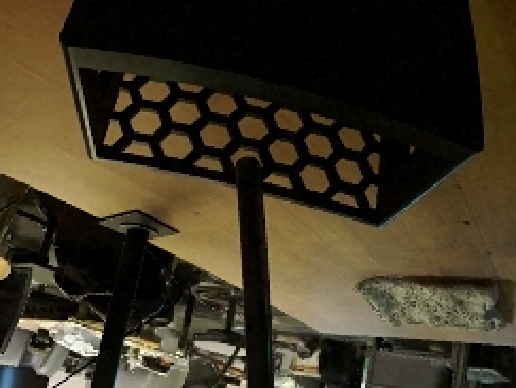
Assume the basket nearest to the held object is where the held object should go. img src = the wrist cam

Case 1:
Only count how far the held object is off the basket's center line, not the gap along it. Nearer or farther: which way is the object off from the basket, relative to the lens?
Farther
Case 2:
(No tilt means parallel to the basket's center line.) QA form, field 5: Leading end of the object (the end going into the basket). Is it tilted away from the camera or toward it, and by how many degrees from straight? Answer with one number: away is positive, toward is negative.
-4°
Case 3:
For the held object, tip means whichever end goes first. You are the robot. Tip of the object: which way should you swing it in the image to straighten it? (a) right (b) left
a
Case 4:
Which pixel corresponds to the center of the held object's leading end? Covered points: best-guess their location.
(247,159)
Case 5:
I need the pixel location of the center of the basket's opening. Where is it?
(256,151)
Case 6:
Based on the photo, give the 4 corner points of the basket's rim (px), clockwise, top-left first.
(76,66), (455,162), (378,224), (96,157)
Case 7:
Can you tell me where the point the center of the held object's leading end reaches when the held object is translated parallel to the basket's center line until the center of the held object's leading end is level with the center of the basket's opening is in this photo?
(248,154)
